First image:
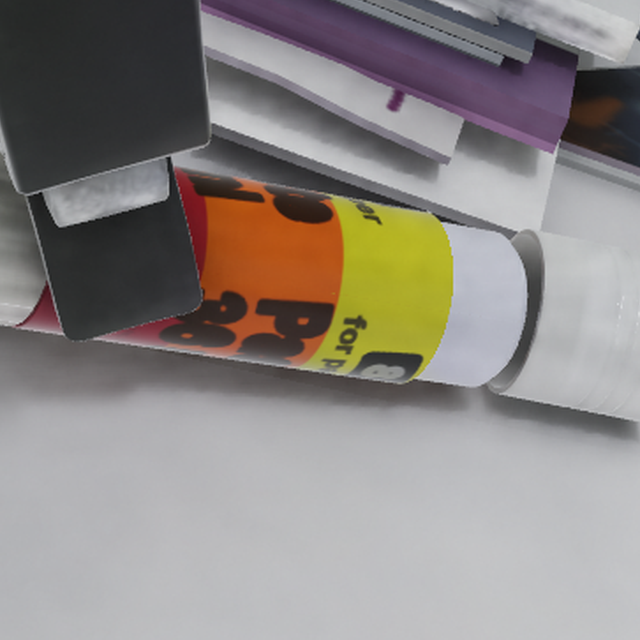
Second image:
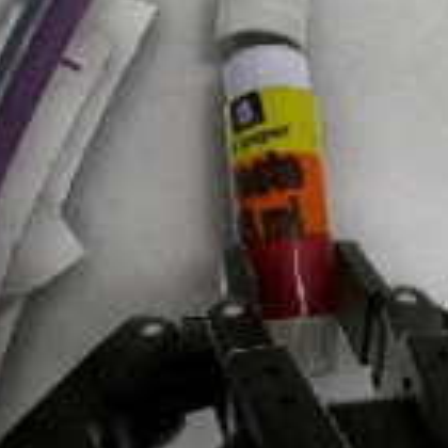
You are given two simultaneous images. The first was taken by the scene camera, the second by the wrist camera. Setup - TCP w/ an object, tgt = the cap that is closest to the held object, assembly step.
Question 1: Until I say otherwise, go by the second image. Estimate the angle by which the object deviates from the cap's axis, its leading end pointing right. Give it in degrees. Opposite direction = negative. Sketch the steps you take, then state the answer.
Leading end at [264, 59]
50 mm back along its center line: [280, 207]
If it were straight, that would be at [252, 208]
The difference has a component of 27.7 px right
At about 3.22 px/mm, that's 27.7 / 3.22 = 8.6 mm
Its tail end leans asin(8.6 / 50) = 10° that way, so its leading end points left
=> -10
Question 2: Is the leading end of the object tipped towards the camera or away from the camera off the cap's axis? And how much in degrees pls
Away, 3°
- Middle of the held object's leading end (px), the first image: [492, 310]
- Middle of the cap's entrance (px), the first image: [511, 310]
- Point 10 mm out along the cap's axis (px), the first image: [457, 300]
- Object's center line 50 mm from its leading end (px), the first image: [226, 267]
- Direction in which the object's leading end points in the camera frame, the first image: [0.85, 0.13, 0.50]
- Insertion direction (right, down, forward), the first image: [0.92, 0.18, 0.34]
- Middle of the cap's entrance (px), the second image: [259, 48]
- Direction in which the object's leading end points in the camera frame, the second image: [-0.08, -0.99, 0.07]
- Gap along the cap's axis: 4.1 mm
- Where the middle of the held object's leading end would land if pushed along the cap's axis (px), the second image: [265, 48]
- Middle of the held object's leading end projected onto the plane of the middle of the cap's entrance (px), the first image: [514, 315]
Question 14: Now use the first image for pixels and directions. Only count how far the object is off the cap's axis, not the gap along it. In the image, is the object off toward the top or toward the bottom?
Bottom
